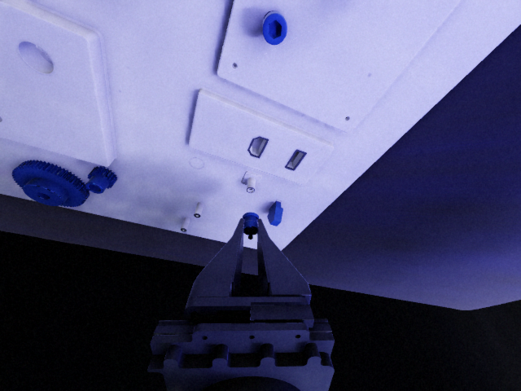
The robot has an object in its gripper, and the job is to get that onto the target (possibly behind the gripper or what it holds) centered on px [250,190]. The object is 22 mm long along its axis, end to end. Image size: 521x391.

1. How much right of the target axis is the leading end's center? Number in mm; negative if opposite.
1.6
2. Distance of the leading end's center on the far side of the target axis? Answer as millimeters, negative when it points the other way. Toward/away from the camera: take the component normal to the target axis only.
-1.6
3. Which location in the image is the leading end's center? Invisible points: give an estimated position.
(250, 217)
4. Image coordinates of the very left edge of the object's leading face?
(242, 216)
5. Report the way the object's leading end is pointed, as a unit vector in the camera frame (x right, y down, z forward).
[-0.01, -0.72, 0.70]
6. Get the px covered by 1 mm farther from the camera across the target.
0.7
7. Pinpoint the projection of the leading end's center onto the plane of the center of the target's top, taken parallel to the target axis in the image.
(252, 189)
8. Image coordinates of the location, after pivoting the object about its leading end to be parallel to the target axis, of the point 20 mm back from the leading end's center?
(249, 236)
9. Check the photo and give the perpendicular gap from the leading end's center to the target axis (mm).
2.3 mm
